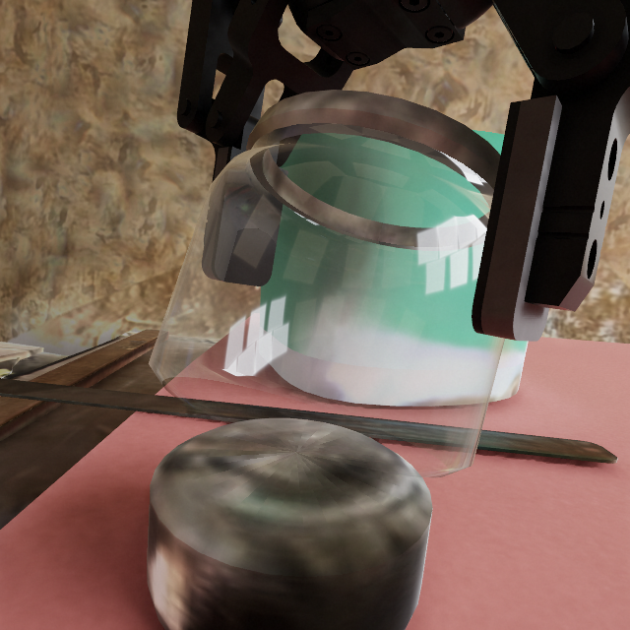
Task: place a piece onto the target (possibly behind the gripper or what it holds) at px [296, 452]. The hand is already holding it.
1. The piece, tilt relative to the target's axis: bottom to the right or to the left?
Left
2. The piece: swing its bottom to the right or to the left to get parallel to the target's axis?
Right
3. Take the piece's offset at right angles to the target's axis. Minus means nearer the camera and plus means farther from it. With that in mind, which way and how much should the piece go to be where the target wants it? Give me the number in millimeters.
+6.3 mm
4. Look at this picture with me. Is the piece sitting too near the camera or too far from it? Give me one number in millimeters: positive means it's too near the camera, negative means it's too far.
+6.3 mm
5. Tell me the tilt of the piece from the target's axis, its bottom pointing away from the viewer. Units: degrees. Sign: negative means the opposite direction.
-13
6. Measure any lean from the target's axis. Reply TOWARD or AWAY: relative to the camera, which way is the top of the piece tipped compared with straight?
AWAY
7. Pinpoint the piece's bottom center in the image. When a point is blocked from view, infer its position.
(305, 419)
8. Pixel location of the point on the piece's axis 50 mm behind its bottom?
(363, 226)
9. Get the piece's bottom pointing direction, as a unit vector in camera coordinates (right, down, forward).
[-0.29, 0.95, -0.10]
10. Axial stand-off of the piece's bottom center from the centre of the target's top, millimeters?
11.9 mm
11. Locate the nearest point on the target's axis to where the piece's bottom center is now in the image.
(300, 409)
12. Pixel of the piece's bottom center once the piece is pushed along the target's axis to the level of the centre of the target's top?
(300, 465)
